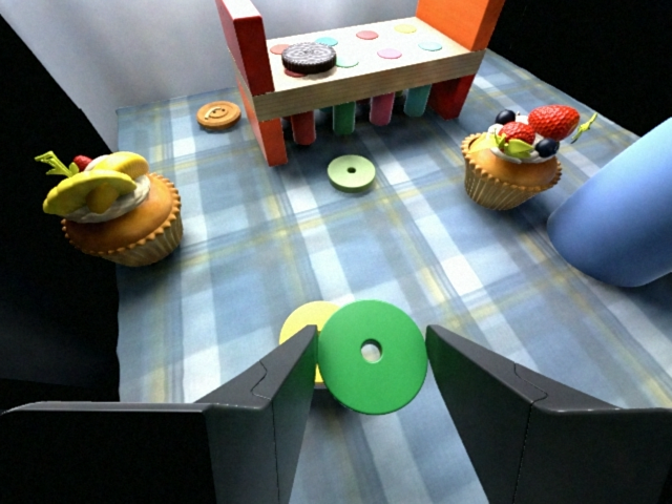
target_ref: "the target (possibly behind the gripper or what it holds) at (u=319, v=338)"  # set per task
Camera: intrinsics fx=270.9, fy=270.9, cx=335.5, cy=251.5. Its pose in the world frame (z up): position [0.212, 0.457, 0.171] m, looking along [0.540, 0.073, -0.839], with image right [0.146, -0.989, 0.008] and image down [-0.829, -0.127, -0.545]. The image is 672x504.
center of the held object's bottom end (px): [369, 354]
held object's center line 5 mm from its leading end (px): [371, 352]
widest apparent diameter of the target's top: 83 px
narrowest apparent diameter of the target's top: 79 px
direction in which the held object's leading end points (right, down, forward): [0.02, 0.54, 0.84]
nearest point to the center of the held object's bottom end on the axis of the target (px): [316, 319]
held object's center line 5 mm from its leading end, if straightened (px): [371, 351]
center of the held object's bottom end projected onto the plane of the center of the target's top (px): [363, 368]
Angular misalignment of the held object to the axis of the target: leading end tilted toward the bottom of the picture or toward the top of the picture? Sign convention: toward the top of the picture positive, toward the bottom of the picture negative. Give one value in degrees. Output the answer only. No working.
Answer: +0.3
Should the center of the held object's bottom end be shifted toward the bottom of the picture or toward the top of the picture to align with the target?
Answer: up
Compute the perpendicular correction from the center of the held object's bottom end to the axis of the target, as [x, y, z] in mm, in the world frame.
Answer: [11.4, 24.3, 0.0]
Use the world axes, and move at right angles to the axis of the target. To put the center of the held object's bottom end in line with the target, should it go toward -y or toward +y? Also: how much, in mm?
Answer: 24 mm +y
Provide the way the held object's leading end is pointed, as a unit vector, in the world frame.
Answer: [0.01, -0.02, -1.00]
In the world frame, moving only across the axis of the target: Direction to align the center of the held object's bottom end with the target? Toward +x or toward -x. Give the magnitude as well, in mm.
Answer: 11 mm +x
